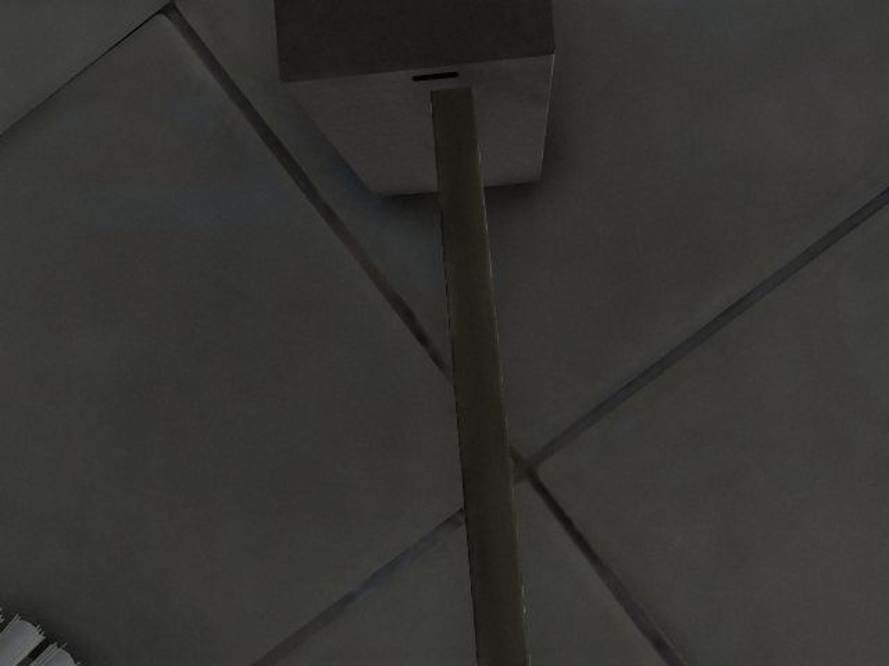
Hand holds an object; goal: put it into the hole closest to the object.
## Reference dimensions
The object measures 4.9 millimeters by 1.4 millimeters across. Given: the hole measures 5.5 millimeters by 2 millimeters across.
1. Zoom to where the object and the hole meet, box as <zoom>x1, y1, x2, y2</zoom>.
<zoom>200, 0, 580, 380</zoom>
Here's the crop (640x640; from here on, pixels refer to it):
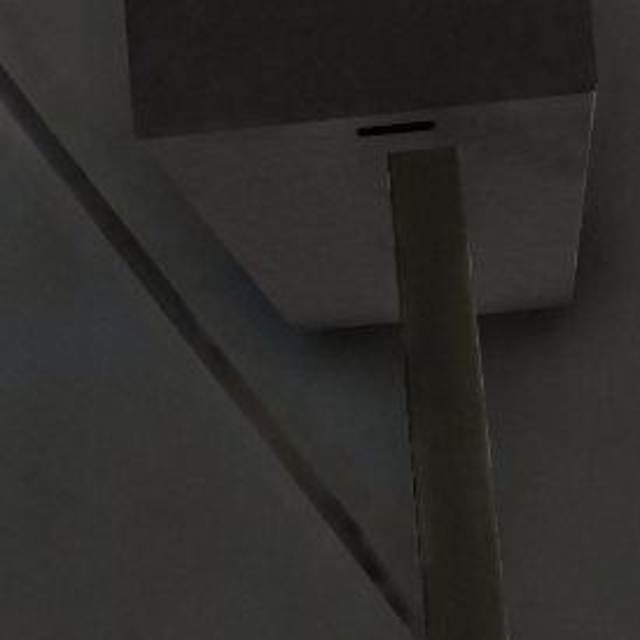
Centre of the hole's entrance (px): (395, 128)
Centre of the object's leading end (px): (423, 154)
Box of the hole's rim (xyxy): [354, 120, 436, 137]
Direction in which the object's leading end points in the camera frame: [-0.08, -0.95, 0.29]
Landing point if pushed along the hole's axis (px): (419, 105)
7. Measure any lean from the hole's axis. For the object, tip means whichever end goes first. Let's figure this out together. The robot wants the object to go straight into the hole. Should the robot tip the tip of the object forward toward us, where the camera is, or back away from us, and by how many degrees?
Forward toward us, 14 degrees.
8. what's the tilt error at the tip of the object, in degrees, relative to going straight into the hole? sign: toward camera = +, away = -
-14°
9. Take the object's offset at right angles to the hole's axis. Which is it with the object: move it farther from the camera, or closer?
Move it farther from the camera, 4.2 mm.
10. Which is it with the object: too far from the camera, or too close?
Too close to the camera, 4.2 mm.
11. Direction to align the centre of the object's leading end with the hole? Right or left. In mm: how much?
Left, 1.7 mm
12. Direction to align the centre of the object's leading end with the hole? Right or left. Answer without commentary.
Left
